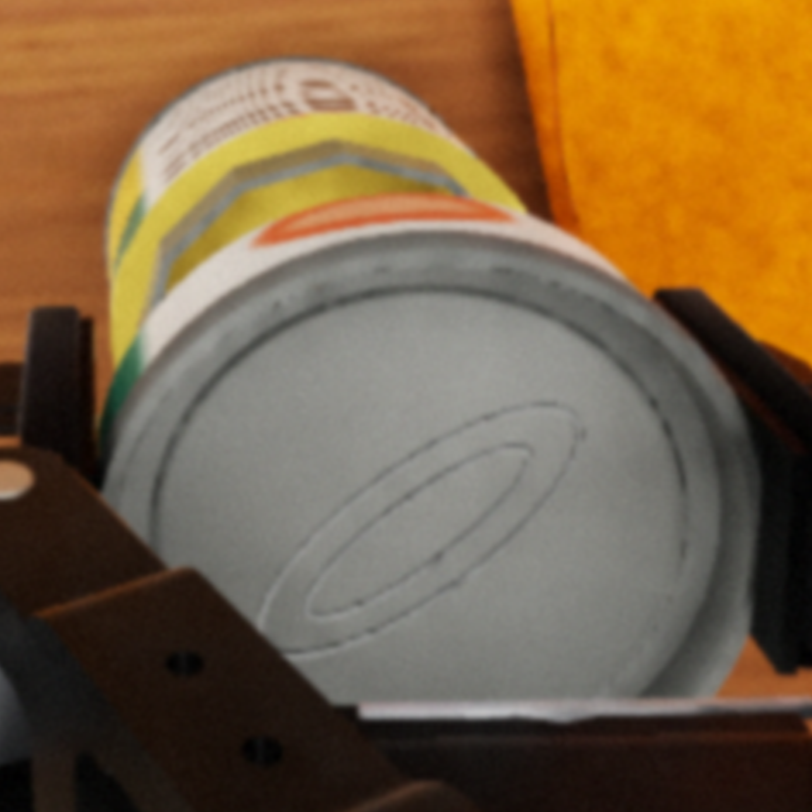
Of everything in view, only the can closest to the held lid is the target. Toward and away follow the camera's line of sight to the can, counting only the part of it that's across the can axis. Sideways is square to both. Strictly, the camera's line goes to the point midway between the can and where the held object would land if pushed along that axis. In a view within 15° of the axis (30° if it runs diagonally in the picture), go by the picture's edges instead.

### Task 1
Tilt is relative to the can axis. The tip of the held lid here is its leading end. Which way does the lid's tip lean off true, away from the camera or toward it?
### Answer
Toward
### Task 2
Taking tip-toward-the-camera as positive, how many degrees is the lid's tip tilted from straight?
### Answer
4 degrees
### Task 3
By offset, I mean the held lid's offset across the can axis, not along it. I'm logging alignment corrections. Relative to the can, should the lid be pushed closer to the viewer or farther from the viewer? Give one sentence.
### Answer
It should be pushed farther from the viewer.
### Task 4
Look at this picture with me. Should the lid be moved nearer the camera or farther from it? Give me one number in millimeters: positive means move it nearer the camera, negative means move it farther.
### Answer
-5 mm
